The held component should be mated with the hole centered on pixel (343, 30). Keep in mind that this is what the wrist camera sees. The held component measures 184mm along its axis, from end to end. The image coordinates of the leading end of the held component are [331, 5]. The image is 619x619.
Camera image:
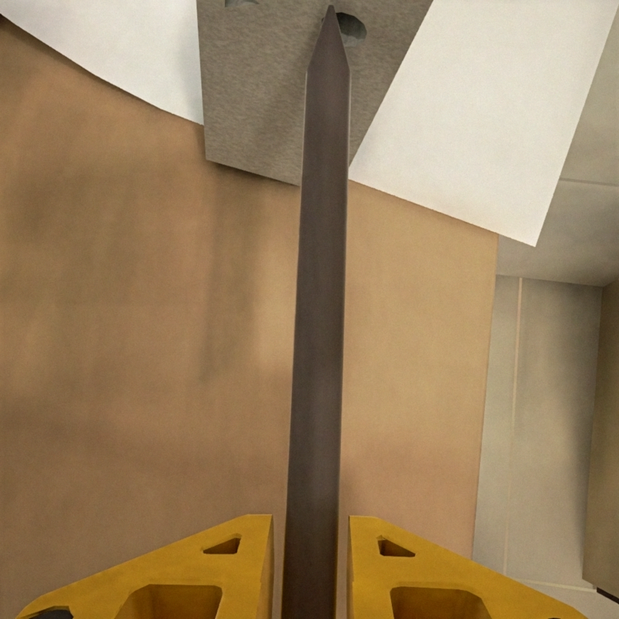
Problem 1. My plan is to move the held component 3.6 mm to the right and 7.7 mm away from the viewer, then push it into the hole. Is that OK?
Not yet. Tilt the held component's back end 11 degrees to the left, pivoting on its leading end. Then make that move, and push it straight in.
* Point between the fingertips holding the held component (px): [311, 533]
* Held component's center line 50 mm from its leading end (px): [321, 257]
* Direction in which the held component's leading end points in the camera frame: [0.04, -0.97, 0.22]
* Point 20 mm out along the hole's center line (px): [321, 116]
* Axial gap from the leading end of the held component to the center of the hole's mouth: 1.6 mm
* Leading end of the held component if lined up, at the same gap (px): [341, 36]
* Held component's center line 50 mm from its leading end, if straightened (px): [266, 249]
